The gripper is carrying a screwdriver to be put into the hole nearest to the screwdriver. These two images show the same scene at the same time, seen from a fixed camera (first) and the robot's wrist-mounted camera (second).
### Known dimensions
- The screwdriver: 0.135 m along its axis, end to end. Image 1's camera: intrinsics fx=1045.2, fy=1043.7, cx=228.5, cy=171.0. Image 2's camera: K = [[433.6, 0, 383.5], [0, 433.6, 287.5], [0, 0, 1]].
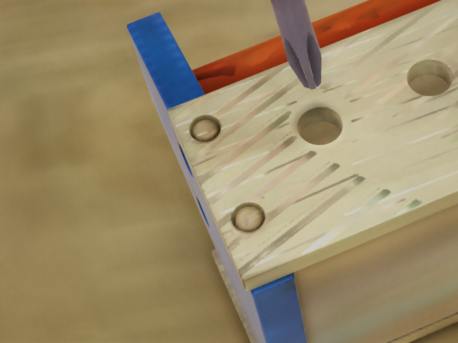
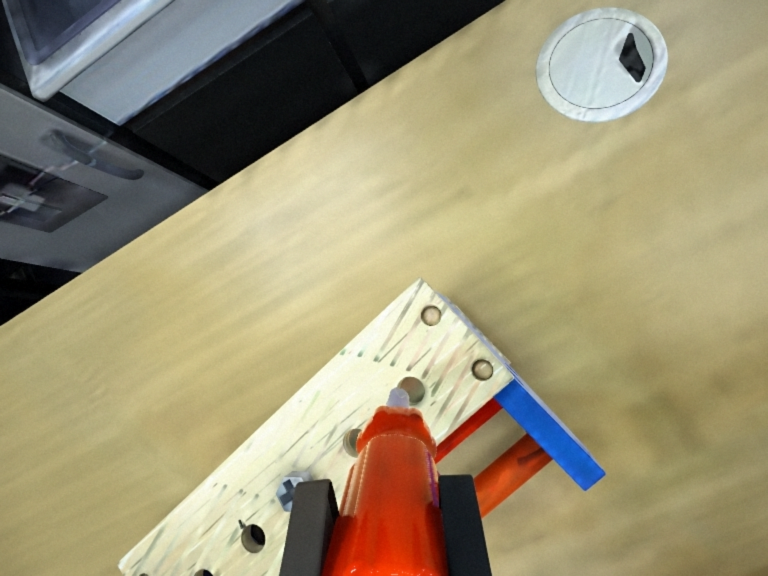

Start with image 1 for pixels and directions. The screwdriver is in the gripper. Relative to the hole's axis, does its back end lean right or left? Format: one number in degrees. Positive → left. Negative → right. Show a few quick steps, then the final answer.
Leading end at (313, 85)
20 mm back along its center line: (298, 36)
If it were straight, that would be at (308, 46)
The difference has a component of 9.2 px left
At about 3.44 px/mm, that's 9.2 / 3.44 = 2.7 mm
Its back end leans asin(2.7 / 20) = 8° that way, so its leading end points right
Final answer: 8
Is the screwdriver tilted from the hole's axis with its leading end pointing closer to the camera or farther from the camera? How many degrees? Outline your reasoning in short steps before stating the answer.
Leading end at (313, 85)
20 mm back along its center line: (298, 36)
If it were straight, that would be at (308, 46)
The difference has a component of 13.1 px farther from the camera
At about 2.75 px/mm, that's 13.1 / 2.75 = 4.8 mm
Its back end leans asin(4.8 / 20) = 14° that way, so its leading end points closer to the camera
Final answer: Closer, 14°
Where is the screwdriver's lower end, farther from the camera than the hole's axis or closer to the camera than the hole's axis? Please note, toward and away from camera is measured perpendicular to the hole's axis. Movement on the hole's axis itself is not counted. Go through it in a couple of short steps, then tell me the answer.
Image 1: leading end at (313, 85), hole at (320, 125)
Image 2: leading end at (397, 391), hole at (410, 390)
Let g be the gap along the axis, d the offset away from image 1's camera, and s the offset to the right in image 1
s ≈ -0.8 mm
In image 1 it looks 12.5 mm out along the axis: 0.54 g + 0.84 d = 12.5
In image 2 it looks -2.4 mm across the axis (down is positive): 0.99 d - 0.12 s = -2.4
Solving: g = 27.1 mm, d = -2.5 mm
Final answer: Closer
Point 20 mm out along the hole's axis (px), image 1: (316, 91)
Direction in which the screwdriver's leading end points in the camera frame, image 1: [0.27, 0.67, 0.69]
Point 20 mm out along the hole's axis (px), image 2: (401, 395)
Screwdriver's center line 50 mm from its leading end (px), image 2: (396, 433)
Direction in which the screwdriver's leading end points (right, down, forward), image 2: [0.04, -0.05, 1.00]
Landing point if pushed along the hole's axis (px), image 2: (409, 385)
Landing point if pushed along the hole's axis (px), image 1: (318, 132)
